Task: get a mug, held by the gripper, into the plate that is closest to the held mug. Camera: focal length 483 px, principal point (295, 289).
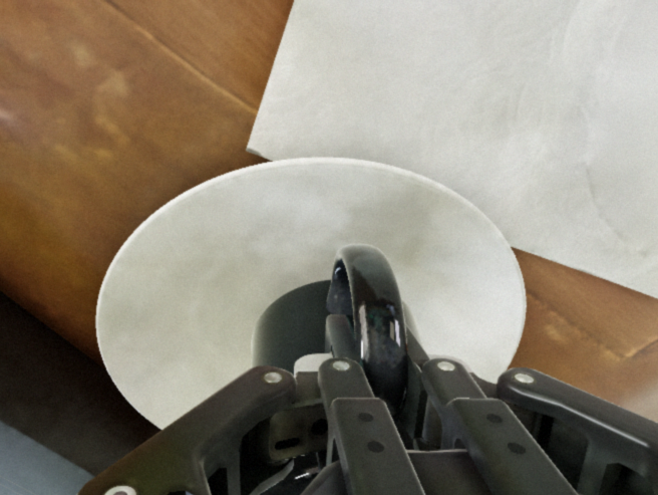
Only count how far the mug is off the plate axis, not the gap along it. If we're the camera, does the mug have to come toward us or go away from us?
away from us
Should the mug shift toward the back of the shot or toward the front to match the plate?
Toward the back
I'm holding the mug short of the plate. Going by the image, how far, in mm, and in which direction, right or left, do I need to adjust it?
12.9 mm, left
